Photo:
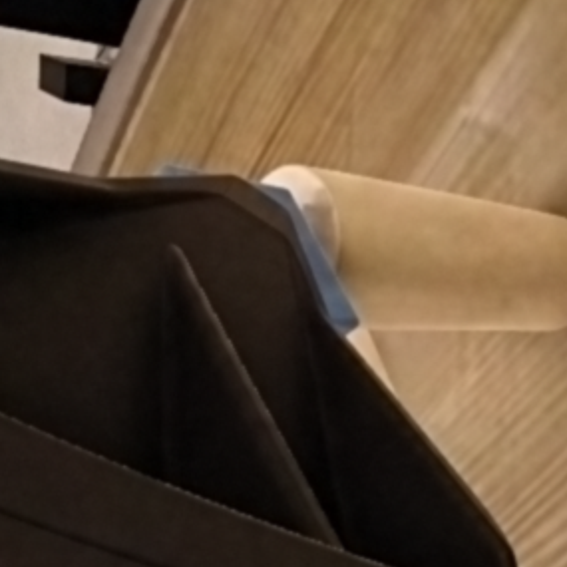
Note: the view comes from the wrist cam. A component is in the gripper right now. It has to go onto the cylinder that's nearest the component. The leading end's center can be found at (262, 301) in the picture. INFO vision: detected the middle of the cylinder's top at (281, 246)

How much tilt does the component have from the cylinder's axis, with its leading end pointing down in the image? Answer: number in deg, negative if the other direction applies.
1
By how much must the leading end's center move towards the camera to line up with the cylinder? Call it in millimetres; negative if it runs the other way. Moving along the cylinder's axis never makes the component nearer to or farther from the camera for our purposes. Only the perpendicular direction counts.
-5.6
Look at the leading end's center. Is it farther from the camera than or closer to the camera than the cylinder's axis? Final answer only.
closer
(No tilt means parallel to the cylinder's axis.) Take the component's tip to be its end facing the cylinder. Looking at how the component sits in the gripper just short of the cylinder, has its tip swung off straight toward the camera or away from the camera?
Its tip has swung 15° away from the camera.
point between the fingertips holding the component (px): (185, 261)
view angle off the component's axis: 38°
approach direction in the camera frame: [0.80, 0.02, 0.60]
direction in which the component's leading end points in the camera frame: [0.61, 0.01, 0.79]
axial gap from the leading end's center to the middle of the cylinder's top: 7.6 mm
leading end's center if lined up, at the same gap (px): (247, 242)
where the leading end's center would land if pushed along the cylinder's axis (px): (297, 303)
